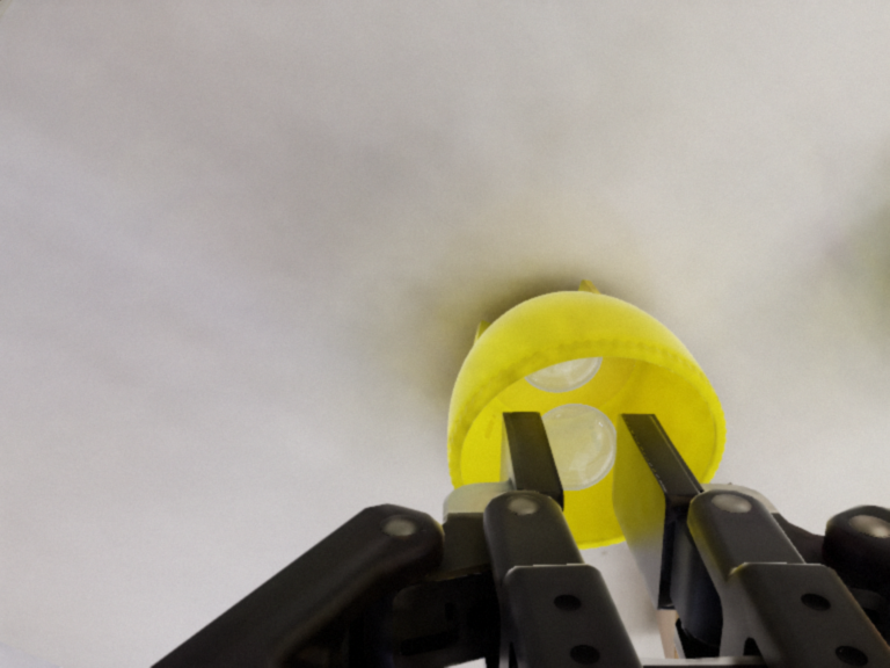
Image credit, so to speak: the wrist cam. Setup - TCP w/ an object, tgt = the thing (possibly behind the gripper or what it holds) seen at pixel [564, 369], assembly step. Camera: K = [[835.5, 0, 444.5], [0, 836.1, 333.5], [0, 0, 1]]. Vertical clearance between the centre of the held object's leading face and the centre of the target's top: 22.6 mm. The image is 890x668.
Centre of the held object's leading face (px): (569, 440)
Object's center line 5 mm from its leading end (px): (573, 454)
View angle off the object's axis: 35 degrees
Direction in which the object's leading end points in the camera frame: [-0.02, -0.45, 0.89]
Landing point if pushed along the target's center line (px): (552, 373)
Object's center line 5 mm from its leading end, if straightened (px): (574, 457)
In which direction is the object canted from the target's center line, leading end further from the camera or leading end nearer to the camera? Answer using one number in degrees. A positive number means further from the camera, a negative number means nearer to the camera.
9
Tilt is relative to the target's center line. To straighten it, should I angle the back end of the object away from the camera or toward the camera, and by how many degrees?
Away from the camera, 9 degrees
